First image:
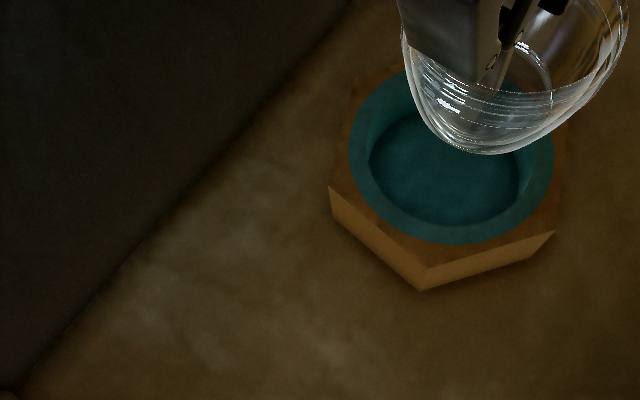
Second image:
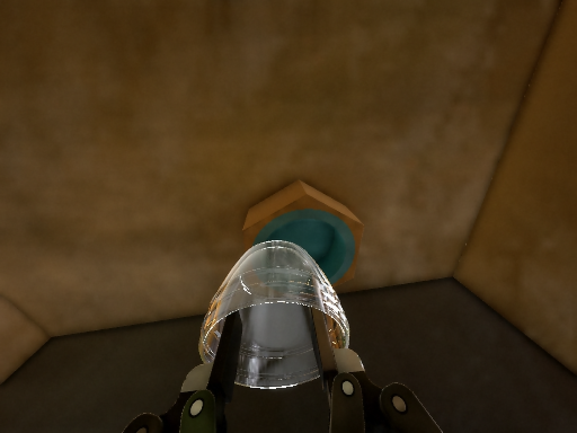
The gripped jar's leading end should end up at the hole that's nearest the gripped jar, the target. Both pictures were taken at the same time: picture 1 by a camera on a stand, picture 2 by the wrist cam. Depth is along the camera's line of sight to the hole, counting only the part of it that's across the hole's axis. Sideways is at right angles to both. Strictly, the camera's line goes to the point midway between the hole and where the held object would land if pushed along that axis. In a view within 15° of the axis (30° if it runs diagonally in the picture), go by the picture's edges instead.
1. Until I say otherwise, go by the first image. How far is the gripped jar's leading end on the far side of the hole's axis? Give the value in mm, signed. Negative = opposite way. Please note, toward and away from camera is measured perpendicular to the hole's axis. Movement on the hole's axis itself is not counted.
25.2
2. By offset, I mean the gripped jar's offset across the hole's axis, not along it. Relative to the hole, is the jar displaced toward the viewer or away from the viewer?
Away from the viewer
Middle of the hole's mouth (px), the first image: x=449, y=147
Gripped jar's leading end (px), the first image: x=482, y=96
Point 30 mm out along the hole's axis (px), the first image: x=458, y=117
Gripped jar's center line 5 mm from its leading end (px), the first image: x=484, y=90
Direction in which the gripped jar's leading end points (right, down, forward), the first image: [0.05, 0.38, 0.92]
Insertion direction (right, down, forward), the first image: [0.08, 0.36, 0.93]
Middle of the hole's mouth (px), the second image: x=303, y=257
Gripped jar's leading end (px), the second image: x=276, y=270
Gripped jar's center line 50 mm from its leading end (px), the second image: x=275, y=325
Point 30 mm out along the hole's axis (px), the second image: x=309, y=281
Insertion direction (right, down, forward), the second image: [-0.08, -0.43, 0.90]
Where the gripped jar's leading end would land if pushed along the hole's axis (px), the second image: x=276, y=261
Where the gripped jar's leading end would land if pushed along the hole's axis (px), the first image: x=478, y=108
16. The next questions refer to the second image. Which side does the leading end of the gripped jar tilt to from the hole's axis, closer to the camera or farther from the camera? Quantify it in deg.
Farther, 0.6 degrees
